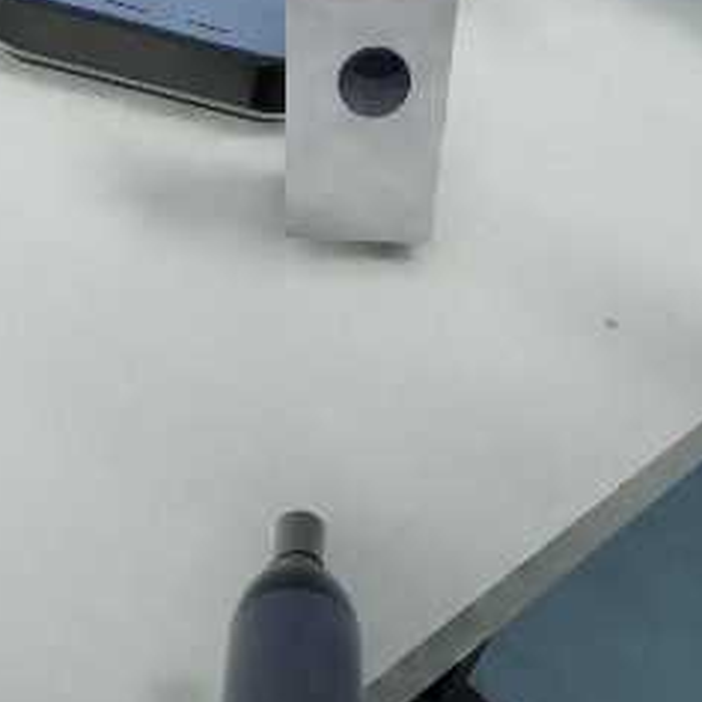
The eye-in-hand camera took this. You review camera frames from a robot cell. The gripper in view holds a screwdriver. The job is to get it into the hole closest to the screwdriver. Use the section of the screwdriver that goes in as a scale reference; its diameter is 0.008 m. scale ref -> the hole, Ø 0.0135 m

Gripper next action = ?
Swing the screwdriver's tail end 2.2° left and 14.6° away from the camera, pivoting on its leading end. Shift the screwdriver 0.0046 m right and 0.0077 m towards the camera. Then push it straight in.
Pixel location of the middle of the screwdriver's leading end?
[299, 532]
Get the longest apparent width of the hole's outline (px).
74
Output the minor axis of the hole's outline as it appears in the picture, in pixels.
71
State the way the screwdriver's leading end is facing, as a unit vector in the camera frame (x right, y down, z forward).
[0.07, -0.60, 0.80]
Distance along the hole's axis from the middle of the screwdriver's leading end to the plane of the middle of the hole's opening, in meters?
0.1057 m
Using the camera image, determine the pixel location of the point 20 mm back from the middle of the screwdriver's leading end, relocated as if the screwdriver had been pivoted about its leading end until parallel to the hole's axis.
[286, 649]
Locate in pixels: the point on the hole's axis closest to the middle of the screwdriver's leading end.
[338, 495]
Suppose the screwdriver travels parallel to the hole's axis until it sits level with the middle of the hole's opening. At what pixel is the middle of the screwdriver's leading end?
[345, 120]
